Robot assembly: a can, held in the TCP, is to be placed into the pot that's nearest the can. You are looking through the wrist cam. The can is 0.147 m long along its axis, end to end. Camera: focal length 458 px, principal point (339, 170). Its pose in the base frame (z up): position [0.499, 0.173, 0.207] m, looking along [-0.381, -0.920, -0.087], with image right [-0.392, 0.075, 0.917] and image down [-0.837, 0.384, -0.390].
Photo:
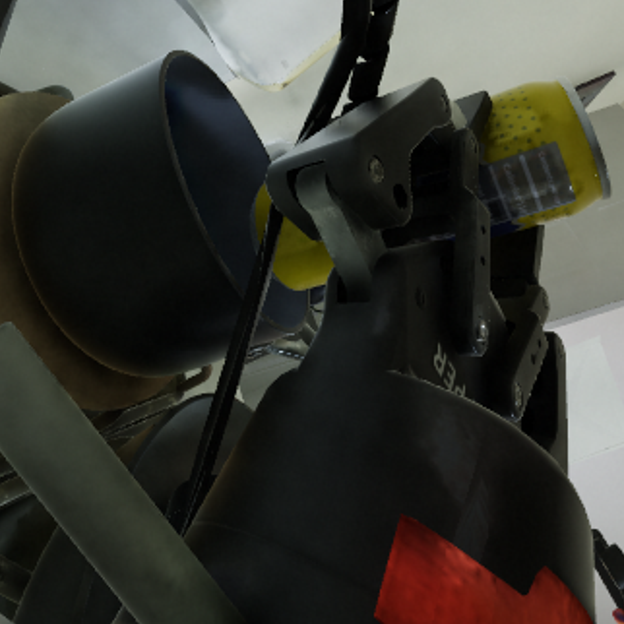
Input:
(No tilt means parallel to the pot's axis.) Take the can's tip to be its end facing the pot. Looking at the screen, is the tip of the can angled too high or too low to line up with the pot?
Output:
Too high

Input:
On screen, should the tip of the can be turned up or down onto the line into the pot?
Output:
down

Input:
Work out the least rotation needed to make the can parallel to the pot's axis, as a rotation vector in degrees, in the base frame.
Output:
[15, -4, 0]

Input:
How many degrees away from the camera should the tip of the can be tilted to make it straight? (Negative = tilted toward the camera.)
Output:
-15.4°

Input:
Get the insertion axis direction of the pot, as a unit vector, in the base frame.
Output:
[0.00, 0.00, -1.00]

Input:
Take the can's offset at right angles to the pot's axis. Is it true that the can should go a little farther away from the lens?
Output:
Yes

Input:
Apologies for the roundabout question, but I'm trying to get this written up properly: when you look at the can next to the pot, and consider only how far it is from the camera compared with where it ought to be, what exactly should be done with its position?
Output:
Move it farther from the camera

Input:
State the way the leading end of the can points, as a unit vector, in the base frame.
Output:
[-0.06, -0.26, -0.96]

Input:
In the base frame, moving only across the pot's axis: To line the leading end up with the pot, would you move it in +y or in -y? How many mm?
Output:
Unclear from this view: somewhere between 41.0 mm -y and 30.0 mm -y. A closer look or another angle would help.

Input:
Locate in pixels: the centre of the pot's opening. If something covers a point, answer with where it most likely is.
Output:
(249, 187)

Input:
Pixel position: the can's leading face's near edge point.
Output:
(253, 250)

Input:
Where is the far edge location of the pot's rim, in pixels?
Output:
(280, 181)

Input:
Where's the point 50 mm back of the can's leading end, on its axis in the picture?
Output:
(365, 208)

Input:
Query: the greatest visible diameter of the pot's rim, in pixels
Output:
295 px

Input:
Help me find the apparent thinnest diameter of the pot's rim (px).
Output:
87 px

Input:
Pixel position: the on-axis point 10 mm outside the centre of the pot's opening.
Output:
(265, 181)

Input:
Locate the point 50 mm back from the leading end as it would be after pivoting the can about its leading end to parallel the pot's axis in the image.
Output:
(367, 199)

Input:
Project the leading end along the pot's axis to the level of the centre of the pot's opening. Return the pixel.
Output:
(258, 245)
